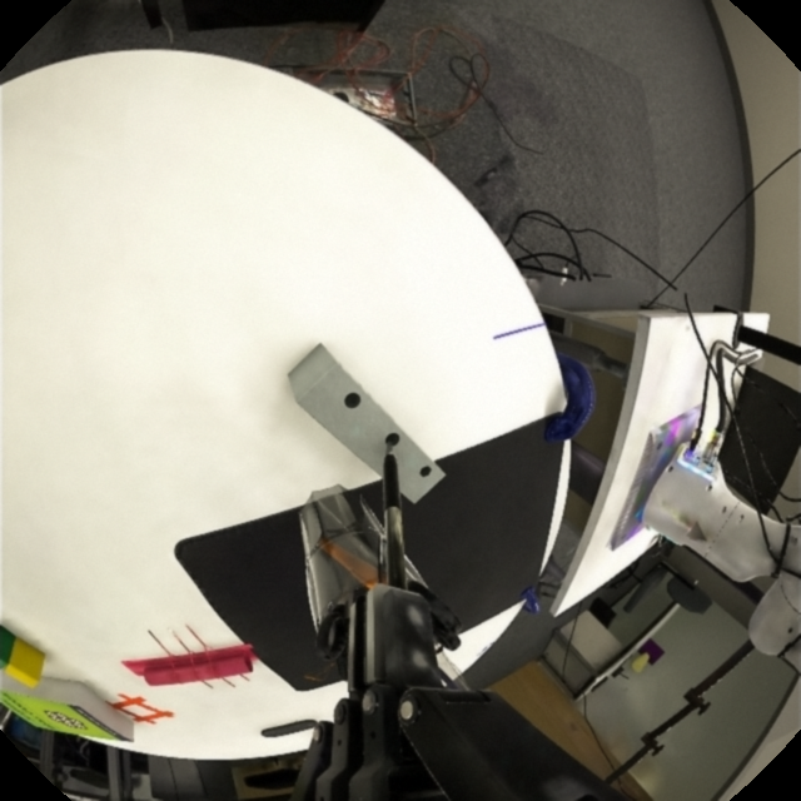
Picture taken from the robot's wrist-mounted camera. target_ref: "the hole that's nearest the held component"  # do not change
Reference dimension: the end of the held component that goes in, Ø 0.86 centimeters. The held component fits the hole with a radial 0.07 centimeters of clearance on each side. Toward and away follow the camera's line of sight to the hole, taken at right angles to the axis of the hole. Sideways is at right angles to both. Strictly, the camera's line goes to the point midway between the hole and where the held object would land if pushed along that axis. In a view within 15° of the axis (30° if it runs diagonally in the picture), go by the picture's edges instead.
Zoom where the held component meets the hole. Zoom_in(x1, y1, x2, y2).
zoom_in(310, 380, 440, 510)
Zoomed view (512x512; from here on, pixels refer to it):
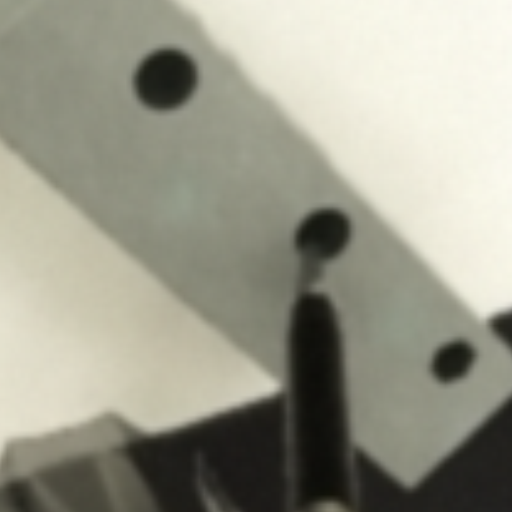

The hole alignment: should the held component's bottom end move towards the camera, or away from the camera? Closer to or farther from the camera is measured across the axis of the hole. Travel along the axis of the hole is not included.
Away

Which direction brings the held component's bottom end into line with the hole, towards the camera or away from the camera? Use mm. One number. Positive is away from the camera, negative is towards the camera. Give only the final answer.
+1.7
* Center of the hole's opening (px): (323, 235)
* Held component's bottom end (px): (310, 245)
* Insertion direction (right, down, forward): [-0.38, -0.36, 0.85]
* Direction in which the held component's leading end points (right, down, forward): [-0.05, -0.40, 0.91]
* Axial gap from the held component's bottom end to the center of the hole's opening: 2.6 mm
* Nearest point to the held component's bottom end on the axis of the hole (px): (328, 242)
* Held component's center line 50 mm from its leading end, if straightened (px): (440, 414)
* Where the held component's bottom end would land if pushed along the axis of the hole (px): (305, 238)
